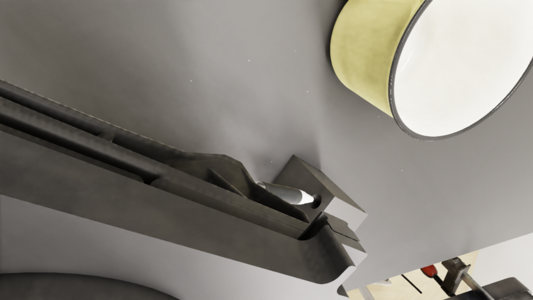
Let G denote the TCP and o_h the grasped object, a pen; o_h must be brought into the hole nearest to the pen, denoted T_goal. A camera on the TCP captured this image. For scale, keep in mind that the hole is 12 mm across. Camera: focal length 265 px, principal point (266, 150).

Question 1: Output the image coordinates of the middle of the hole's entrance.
(315, 201)
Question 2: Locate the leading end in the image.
(311, 199)
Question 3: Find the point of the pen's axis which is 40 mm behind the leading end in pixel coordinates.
(275, 192)
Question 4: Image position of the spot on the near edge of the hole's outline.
(320, 203)
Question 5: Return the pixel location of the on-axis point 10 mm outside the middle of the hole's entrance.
(306, 196)
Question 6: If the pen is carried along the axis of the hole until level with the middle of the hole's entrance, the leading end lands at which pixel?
(317, 202)
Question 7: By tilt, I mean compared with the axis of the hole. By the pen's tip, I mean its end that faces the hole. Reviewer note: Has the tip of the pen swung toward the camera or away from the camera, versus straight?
The tip has swung 14° away from the camera.
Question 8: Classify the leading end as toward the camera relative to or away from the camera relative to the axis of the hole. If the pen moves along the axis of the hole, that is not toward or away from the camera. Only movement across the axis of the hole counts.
Toward
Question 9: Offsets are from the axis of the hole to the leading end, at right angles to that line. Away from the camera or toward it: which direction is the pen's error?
Toward the camera.
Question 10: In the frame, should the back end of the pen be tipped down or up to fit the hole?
up
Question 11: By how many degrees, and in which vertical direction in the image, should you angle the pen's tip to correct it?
10° down
